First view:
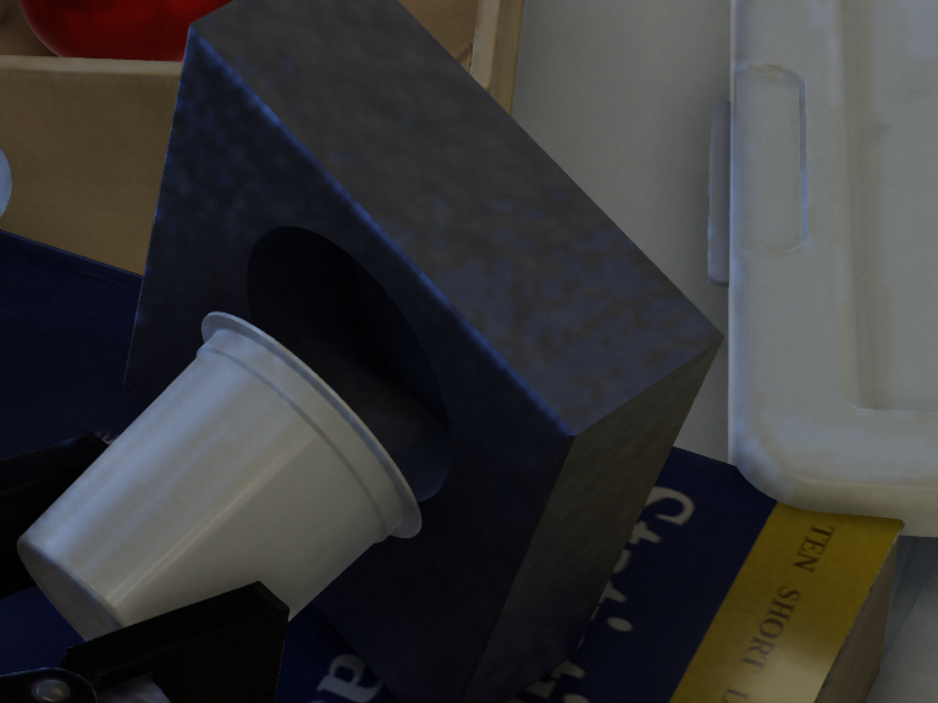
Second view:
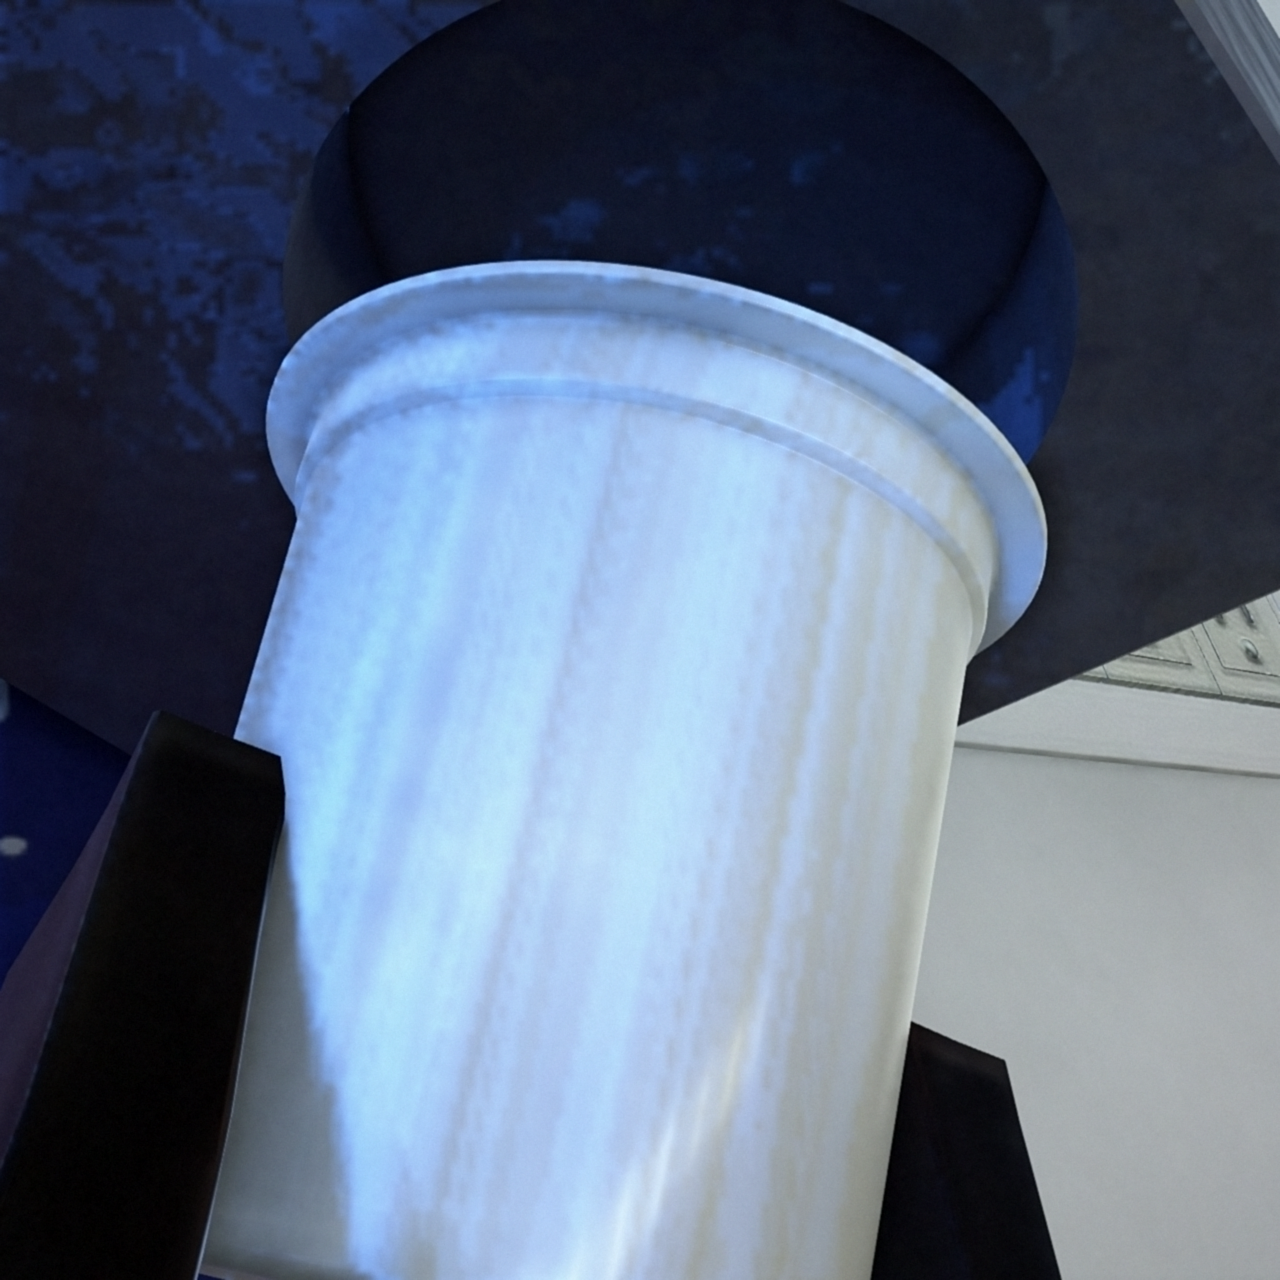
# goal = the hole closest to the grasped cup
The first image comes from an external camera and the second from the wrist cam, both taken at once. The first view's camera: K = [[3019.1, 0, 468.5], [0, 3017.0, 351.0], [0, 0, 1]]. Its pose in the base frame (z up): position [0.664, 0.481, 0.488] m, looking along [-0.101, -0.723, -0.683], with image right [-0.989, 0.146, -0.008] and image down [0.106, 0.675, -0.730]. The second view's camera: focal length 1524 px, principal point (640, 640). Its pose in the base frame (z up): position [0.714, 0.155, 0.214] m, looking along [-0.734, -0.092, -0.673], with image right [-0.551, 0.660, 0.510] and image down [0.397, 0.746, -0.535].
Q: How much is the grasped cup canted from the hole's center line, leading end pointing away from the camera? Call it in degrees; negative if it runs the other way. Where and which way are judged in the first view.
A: -12
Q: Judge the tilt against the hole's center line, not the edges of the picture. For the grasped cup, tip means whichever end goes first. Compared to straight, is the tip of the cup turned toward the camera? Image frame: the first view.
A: Yes
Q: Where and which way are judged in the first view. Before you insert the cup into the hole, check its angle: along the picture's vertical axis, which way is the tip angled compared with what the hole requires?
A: Up
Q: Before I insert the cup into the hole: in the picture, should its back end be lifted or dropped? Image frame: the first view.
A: Lifted
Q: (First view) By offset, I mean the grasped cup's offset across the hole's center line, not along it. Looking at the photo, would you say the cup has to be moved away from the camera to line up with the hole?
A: No
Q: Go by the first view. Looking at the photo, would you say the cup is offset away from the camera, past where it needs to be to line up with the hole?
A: Yes
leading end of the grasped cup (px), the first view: (312, 424)
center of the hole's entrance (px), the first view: (346, 366)
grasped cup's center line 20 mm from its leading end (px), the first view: (222, 511)
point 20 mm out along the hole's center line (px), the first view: (248, 426)
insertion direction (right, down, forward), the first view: [0.74, -0.47, 0.49]
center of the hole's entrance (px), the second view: (672, 357)
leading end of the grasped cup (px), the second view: (648, 520)
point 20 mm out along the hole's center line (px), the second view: (646, 585)
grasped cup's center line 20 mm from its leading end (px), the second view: (579, 820)
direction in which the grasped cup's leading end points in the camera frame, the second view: [0.20, -0.88, 0.43]
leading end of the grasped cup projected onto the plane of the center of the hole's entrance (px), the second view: (659, 424)
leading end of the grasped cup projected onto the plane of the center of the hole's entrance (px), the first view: (356, 396)
